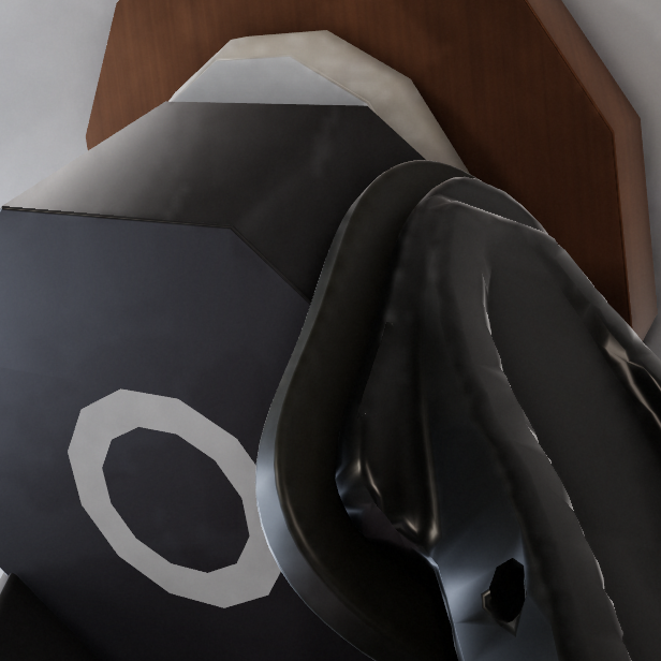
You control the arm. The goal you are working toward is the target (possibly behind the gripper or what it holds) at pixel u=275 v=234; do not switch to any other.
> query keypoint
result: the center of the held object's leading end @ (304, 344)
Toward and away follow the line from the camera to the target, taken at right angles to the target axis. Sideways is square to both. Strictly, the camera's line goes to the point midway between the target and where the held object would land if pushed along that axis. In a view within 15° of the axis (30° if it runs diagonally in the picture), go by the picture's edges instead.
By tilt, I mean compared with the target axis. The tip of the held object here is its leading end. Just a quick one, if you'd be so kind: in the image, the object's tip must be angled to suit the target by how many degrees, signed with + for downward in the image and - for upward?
+13.3°

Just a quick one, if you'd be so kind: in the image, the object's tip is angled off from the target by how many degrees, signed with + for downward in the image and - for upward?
-13.3°

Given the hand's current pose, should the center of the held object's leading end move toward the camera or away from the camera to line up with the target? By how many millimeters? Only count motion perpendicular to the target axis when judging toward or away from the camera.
Away, 3 mm

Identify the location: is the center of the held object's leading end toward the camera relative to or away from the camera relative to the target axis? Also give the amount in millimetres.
Toward, 3 mm

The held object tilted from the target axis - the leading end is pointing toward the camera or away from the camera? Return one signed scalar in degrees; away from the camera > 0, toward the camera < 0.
3.5

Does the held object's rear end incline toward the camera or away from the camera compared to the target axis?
Toward

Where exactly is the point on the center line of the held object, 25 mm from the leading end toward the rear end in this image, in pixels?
(190, 481)

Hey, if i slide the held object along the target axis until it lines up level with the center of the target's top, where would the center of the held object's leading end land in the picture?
(342, 322)

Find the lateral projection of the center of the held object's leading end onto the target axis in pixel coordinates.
(235, 251)
